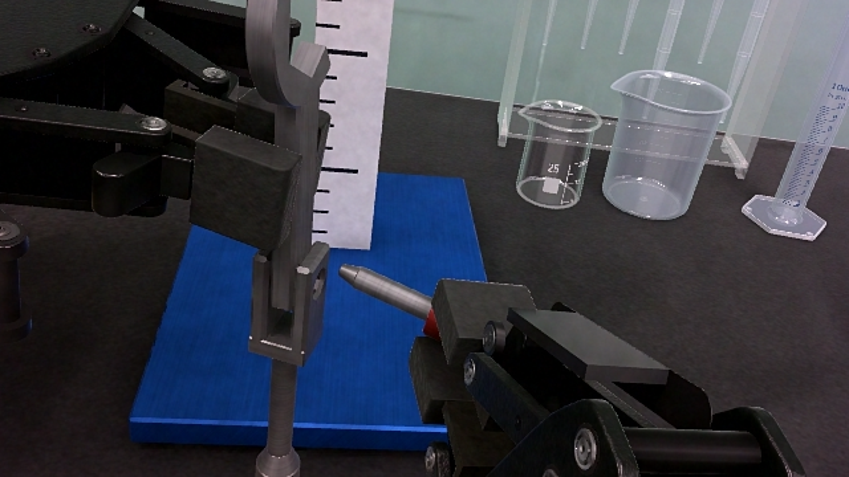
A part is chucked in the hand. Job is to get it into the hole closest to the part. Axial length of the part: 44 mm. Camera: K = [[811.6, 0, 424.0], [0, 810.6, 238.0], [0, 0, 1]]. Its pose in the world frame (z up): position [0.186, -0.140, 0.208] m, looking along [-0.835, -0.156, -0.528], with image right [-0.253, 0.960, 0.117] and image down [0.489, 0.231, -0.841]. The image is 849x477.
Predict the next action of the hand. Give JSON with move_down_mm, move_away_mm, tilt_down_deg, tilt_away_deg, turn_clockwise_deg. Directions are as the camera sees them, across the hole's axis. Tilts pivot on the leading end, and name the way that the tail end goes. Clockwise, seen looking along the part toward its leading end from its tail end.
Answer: {"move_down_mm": 4.1, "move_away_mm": -1.4, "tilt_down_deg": -9, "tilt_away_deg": 1, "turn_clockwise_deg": 0}
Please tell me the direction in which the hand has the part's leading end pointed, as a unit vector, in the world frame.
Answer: [-0.10, -0.98, 0.15]
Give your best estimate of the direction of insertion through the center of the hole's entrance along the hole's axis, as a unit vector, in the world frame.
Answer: [0.00, -1.00, 0.03]
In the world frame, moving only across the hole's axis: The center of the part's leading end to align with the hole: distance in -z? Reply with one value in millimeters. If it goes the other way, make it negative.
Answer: 2.4
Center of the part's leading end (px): (340, 269)
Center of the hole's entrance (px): (318, 283)
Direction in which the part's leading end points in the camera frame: [-0.90, -0.40, 0.16]
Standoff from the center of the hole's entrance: 3.3 mm
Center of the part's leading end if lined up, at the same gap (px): (333, 287)
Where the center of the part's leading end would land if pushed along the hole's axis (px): (325, 265)
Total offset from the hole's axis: 4.3 mm
